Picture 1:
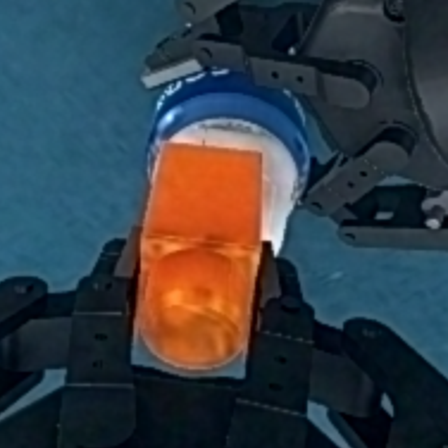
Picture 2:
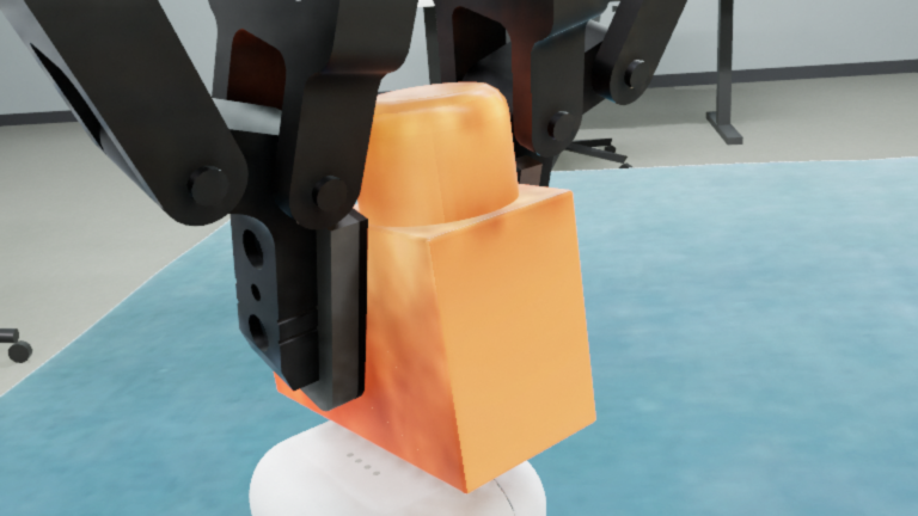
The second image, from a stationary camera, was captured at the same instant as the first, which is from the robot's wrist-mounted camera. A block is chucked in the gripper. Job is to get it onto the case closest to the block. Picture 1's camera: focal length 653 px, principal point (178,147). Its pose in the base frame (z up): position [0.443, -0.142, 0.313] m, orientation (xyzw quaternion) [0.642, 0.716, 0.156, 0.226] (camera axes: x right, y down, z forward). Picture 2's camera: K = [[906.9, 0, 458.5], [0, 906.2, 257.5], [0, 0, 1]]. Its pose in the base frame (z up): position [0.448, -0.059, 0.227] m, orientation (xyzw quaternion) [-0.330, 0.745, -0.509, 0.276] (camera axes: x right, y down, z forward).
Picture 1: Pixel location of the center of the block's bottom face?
(203,222)
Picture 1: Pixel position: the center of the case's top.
(221,219)
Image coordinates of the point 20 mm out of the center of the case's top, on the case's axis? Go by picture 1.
(216,258)
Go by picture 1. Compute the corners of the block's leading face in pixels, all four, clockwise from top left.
(162,139), (262,150), (237,293), (154,283)
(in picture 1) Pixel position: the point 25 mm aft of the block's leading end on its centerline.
(196,280)
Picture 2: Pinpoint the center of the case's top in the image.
(389,451)
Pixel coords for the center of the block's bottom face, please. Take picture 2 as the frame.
(423,405)
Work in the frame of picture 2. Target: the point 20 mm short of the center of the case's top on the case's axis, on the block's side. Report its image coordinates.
(378,356)
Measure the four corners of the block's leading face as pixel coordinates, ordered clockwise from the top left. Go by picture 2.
(276,392), (393,343), (598,421), (466,496)
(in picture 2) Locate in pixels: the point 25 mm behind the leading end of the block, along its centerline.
(402,280)
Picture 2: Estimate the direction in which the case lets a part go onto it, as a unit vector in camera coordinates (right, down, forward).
[0.08, 0.94, 0.33]
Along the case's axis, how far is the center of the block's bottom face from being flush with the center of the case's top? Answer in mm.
9.4 mm
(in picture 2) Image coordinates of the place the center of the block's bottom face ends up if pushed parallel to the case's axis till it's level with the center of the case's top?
(427,449)
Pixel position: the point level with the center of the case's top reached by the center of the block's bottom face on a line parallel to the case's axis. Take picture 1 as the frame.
(205,205)
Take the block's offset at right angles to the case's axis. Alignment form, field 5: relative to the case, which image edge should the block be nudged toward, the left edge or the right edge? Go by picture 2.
Left edge
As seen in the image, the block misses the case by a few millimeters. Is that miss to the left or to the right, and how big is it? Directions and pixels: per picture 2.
To the right, 7.3 mm
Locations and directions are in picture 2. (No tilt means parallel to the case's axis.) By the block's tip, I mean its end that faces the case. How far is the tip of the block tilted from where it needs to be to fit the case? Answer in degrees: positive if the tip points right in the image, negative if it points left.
+3°
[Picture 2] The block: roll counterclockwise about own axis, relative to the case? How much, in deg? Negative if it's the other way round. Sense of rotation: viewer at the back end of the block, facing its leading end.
0
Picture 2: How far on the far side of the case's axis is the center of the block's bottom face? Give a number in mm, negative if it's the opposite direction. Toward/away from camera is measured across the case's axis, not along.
-1.0
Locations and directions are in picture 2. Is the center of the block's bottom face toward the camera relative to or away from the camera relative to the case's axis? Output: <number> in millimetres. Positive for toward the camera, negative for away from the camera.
+1.0
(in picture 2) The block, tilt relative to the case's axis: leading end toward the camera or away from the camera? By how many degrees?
3 deg toward
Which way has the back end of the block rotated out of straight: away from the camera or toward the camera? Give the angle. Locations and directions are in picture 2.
Away from the camera, 3°
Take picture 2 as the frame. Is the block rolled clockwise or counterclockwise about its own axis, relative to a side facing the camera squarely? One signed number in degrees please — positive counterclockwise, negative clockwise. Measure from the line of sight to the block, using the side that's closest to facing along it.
+33
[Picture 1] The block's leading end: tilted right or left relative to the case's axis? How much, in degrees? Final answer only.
1 deg left
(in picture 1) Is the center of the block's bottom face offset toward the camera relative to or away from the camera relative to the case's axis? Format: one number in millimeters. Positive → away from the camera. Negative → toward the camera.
-4.8
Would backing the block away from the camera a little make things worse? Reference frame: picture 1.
No
